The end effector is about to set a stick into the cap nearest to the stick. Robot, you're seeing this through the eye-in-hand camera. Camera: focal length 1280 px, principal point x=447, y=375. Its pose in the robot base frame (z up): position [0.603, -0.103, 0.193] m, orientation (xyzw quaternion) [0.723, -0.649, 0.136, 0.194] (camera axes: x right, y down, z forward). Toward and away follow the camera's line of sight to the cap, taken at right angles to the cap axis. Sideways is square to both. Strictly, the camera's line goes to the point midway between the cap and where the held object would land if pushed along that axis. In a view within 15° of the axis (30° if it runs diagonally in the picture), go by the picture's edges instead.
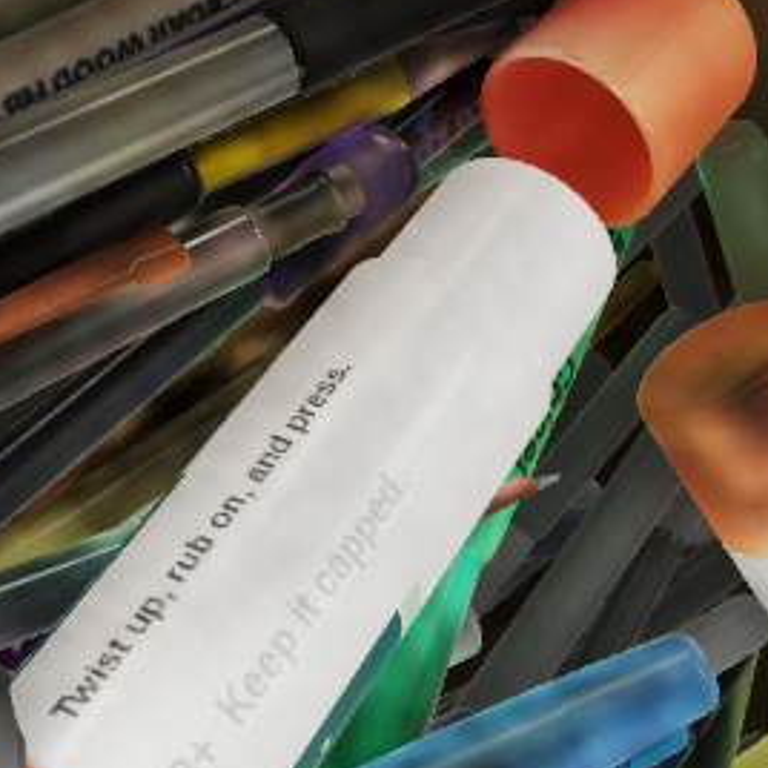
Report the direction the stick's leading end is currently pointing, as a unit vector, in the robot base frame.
[0.70, -0.63, -0.33]
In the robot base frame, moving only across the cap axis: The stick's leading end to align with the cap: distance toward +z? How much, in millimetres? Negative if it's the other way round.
-1.5
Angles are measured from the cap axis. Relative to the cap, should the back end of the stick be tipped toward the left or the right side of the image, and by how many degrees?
Toward the left side, 5 degrees
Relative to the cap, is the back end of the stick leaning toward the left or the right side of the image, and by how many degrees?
Toward the right side, 5 degrees
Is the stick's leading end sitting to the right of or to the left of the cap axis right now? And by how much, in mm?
right, 4.3 mm
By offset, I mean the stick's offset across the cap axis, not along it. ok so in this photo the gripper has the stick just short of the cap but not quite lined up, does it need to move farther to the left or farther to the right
farther to the left
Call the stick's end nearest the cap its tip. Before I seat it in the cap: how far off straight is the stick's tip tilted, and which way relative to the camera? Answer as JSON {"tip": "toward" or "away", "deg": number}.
{"tip": "away", "deg": 5}
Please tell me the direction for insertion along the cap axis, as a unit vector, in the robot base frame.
[0.70, -0.68, -0.22]
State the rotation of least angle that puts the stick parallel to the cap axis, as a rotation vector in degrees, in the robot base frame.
[-5, -4, -2]
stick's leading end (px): x=524, y=240
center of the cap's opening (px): x=567, y=142
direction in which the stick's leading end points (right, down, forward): [0.49, -0.68, 0.54]
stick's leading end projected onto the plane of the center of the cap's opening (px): x=592, y=166
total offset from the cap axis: 4.3 mm
